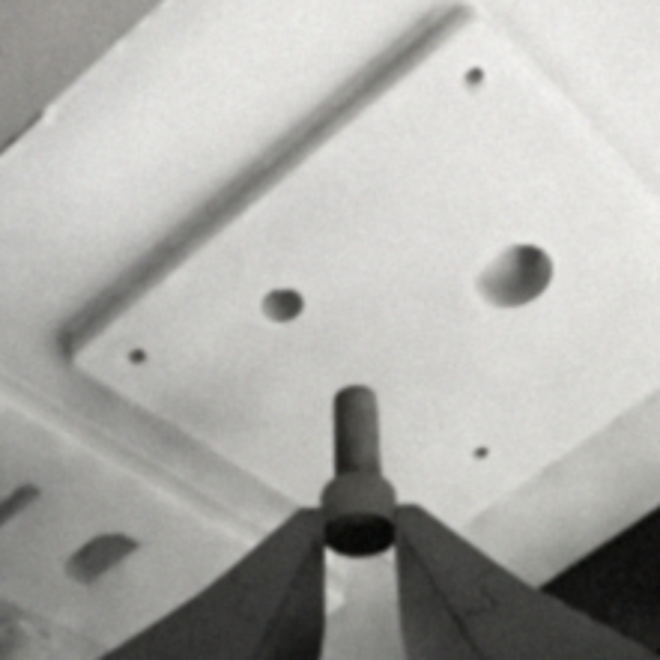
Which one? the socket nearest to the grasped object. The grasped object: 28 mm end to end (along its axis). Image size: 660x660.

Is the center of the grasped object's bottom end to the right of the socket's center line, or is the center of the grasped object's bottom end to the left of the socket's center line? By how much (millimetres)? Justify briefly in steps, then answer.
Leading end at x=355, y=399, socket at x=281, y=306
Gap along the axis ≈ 31.1 mm
Pushed straight in, it lands at x=328, y=290
Its miss has a component of 48.4 px to the right
Scale that way ≈ 4.85 px/mm
Offset = 48.4 / 4.85 = 10.0 mm
So: right, 10.0 mm
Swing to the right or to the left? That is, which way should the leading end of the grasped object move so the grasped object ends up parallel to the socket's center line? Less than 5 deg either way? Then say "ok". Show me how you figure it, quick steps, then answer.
Leading end at x=355, y=399
20 mm back along its center line: x=358, y=492
If it were straight, that would be at x=376, y=485
The difference has a component of 19.4 px to the left
At about 5.95 px/mm, that's 19.4 / 5.95 = 3.3 mm
Its back end leans asin(3.3 / 20) = 9° that way, so its leading end points to the right
So: left
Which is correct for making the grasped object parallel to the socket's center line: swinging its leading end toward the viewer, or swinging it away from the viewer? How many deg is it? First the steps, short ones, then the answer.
Leading end at x=355, y=399
20 mm back along its center line: x=358, y=492
If it were straight, that would be at x=376, y=485
The difference has a component of 3.7 px away from the viewer
At about 3.96 px/mm, that's 3.7 / 3.96 = 0.9 mm
Its back end leans asin(0.9 / 20) = 3° that way, so its leading end points toward the viewer
So: away, 3 deg
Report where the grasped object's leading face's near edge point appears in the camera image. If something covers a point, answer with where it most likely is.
x=352, y=384
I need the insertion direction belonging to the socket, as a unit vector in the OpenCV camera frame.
[-0.17, -0.52, 0.84]
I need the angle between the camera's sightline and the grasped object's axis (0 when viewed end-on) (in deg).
49 deg
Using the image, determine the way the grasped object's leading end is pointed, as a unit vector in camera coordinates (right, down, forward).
[-0.02, -0.58, 0.81]
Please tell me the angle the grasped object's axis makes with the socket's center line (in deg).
10 deg
